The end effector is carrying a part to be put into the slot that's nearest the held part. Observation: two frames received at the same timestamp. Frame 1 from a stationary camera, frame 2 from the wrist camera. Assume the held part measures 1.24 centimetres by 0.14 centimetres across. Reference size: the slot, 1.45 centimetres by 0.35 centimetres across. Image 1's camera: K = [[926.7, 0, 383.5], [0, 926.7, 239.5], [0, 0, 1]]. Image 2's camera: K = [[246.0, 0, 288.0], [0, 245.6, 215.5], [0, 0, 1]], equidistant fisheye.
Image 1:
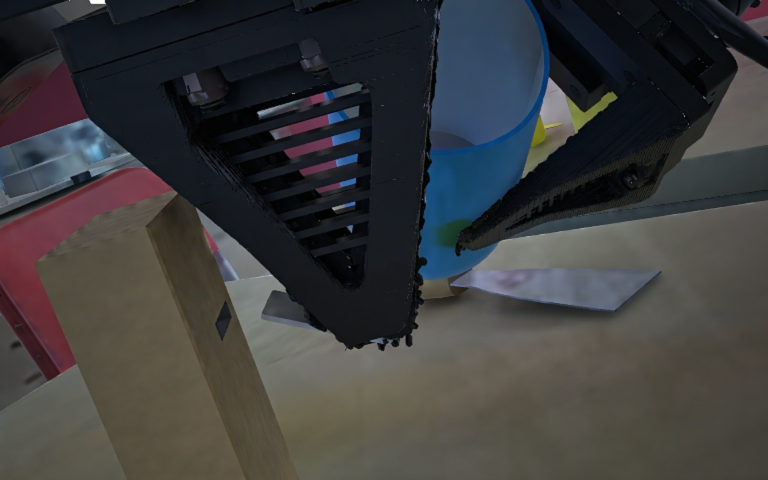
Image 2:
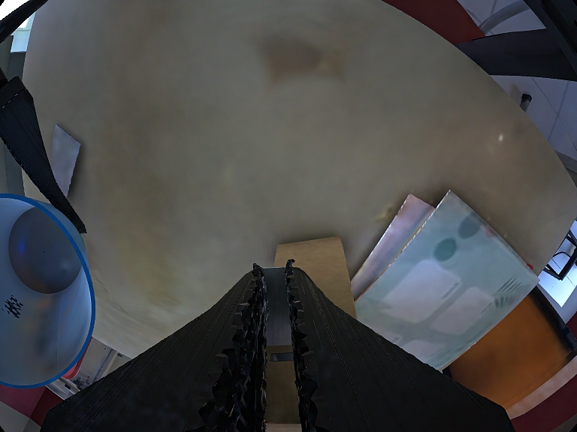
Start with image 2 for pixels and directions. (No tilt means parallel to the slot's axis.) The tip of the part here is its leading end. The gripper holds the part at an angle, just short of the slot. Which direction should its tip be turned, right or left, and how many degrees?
Right, 15 degrees

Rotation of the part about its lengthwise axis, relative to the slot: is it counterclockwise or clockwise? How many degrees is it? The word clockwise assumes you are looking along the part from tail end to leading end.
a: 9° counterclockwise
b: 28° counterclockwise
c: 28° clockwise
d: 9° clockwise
a

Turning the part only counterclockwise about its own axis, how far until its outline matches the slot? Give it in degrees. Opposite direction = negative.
-9

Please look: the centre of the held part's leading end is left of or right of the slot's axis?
left

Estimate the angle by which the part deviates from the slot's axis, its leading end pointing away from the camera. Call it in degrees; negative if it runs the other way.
-26

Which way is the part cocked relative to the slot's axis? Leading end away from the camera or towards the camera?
towards
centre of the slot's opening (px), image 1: (223, 320)
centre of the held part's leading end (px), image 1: (266, 303)
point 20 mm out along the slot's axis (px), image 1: (308, 292)
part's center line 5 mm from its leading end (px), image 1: (287, 308)
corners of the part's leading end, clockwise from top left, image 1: (271, 289), (270, 294), (260, 319), (260, 313)
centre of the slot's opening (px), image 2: (291, 356)
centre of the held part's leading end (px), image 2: (281, 344)
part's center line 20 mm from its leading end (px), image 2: (278, 296)
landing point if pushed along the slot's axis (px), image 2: (287, 357)
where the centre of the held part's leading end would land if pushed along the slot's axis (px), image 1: (224, 317)
